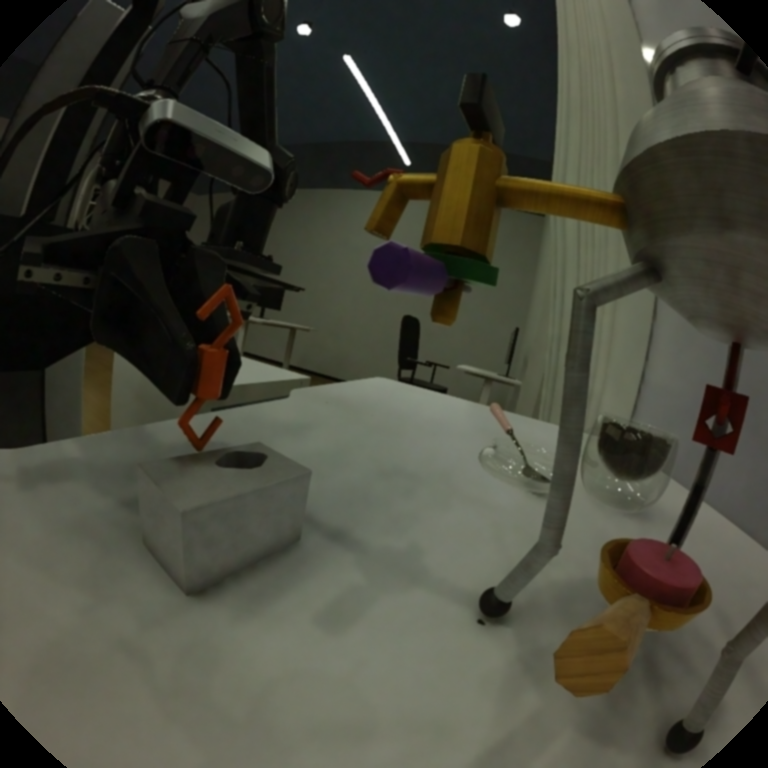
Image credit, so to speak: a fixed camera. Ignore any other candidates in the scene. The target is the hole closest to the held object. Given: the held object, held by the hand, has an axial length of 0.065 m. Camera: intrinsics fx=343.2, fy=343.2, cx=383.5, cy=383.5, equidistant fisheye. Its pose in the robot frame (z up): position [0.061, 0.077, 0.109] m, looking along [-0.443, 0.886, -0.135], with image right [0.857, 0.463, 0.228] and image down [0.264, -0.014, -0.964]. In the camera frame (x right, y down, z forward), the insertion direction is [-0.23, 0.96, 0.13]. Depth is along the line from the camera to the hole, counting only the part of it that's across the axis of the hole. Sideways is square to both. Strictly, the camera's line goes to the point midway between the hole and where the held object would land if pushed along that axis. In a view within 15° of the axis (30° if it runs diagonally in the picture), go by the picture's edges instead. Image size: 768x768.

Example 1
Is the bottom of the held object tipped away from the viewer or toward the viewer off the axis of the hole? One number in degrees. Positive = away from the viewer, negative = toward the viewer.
3
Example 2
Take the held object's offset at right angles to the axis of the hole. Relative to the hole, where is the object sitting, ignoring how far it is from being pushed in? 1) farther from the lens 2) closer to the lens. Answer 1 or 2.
2
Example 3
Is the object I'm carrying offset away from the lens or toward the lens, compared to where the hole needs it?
It's offset toward the lens.
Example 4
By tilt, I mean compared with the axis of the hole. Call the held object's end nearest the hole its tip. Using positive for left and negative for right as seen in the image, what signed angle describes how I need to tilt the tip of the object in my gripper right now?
-2°
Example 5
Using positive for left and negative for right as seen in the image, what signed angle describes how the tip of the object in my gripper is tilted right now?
2°
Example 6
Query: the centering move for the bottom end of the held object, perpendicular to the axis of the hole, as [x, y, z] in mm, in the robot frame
[9.9, 15.9, 0.0]
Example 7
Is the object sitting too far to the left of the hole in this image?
Yes
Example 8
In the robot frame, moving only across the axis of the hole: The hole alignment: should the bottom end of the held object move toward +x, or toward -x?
+x
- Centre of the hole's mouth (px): [242, 459]
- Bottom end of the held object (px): [198, 450]
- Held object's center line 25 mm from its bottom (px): [206, 391]
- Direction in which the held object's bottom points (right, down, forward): [-0.28, 0.95, 0.16]
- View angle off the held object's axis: 63°
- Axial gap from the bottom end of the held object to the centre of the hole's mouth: 2 mm
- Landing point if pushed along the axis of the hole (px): [198, 456]
